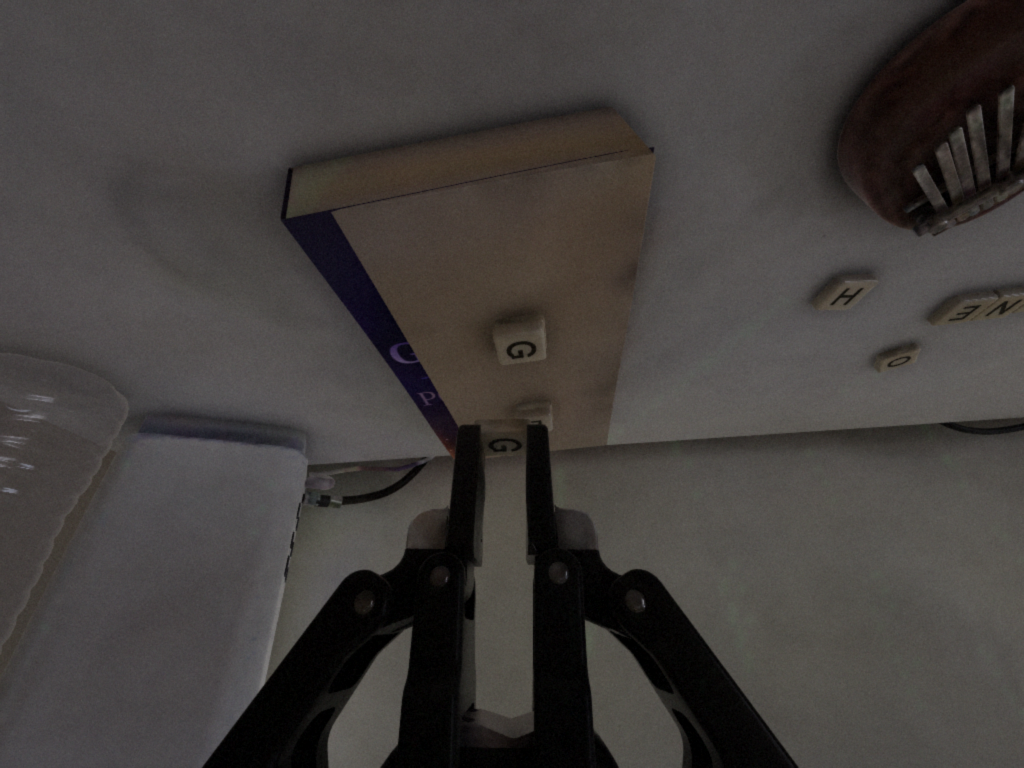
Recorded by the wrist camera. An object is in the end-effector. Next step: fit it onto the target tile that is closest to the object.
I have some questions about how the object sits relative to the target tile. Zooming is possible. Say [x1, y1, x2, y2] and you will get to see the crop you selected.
[400, 300, 570, 470]
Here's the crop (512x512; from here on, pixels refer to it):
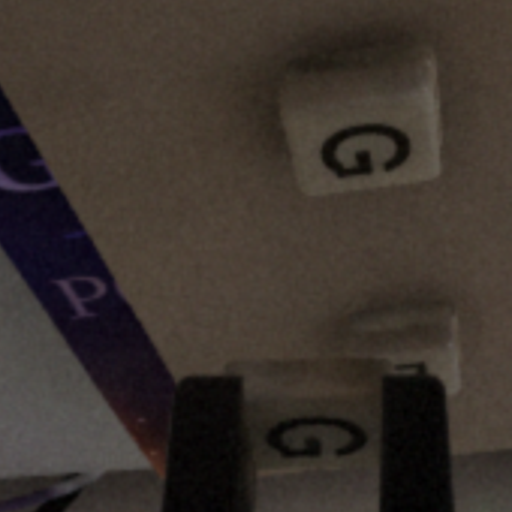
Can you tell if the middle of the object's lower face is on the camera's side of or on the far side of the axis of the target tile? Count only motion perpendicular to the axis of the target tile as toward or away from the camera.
far side
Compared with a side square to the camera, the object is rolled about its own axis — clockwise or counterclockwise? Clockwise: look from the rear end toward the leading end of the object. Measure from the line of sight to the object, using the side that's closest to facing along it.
counterclockwise
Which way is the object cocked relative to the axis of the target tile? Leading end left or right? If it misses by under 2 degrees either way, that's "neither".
right
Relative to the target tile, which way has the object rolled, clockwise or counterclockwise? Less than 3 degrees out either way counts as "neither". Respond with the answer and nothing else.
clockwise
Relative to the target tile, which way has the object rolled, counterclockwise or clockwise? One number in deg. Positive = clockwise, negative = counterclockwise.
6
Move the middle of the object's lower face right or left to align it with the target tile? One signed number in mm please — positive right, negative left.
8.8
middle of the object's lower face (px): (312, 397)
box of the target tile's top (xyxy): [277, 89, 442, 200]
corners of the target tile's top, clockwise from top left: (277, 111), (434, 89), (442, 182), (302, 200)
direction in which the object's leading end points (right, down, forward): [0.00, -0.82, 0.57]
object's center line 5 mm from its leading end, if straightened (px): (315, 437)
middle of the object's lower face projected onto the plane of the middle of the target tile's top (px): (299, 174)
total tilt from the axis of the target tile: 4 degrees
